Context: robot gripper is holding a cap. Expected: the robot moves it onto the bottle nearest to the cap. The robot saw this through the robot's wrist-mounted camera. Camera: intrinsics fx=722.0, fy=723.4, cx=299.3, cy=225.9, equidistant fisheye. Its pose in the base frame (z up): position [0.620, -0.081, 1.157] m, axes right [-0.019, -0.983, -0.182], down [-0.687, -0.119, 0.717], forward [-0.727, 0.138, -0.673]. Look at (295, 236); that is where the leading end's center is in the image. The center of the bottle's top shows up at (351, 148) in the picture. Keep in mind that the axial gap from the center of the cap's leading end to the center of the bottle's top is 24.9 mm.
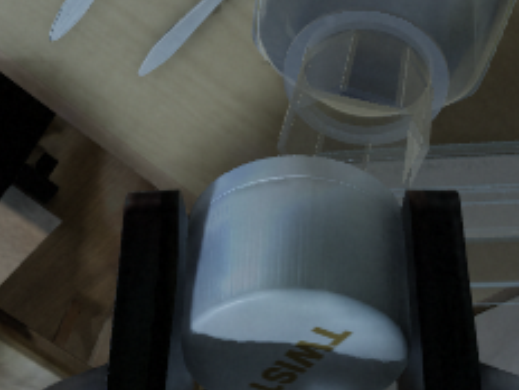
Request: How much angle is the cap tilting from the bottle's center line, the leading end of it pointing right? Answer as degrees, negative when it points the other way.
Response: -10
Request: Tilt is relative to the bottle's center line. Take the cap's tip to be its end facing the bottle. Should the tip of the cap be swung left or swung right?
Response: It should be swung right.
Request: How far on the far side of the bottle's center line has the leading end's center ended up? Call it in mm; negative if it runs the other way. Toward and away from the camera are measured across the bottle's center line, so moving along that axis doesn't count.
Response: -2.7
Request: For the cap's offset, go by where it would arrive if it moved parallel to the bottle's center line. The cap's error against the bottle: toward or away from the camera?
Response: Toward
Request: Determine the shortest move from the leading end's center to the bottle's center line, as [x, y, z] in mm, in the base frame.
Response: [-3.5, -5.0, 0.0]
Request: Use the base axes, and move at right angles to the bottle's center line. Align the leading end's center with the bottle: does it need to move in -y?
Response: Yes
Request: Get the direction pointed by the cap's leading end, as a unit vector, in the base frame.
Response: [0.01, 0.17, -0.98]
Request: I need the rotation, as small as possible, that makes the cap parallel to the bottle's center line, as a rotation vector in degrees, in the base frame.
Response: [-10, 0, 0]
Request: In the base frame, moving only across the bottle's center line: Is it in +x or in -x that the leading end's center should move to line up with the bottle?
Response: -x
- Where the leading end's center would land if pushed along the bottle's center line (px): (322, 129)
